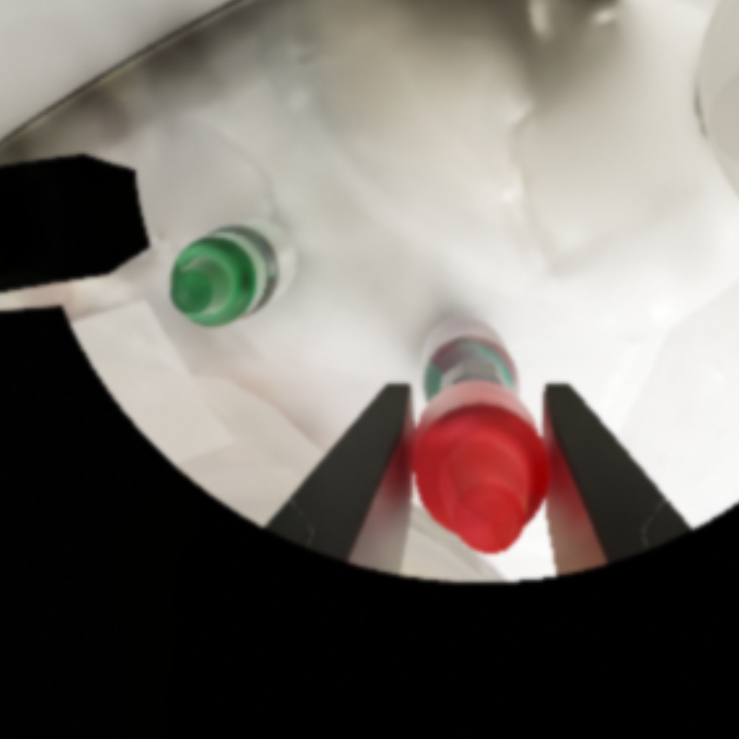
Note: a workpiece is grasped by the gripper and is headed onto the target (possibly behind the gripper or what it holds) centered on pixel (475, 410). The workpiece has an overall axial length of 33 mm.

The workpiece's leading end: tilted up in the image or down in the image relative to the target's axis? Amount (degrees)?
Down, 1°

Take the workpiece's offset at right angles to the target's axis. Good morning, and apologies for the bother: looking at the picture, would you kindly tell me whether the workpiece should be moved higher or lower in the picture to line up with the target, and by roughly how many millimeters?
Lower, by 5.1 mm

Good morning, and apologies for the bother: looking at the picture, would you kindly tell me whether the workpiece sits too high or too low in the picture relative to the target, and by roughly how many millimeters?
Too high, by 5.1 mm

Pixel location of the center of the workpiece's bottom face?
(477,443)

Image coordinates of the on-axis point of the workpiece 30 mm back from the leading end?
(479,511)

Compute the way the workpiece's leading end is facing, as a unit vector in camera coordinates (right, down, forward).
[0.04, -0.28, 0.96]

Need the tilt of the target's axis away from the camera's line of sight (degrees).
16°

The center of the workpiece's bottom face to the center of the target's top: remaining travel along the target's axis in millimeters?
39.0 mm

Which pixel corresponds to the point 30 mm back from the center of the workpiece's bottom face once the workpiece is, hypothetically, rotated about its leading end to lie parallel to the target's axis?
(483,515)

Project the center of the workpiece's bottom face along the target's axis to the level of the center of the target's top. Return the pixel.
(471,387)

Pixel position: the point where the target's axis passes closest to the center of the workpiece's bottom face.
(481,472)
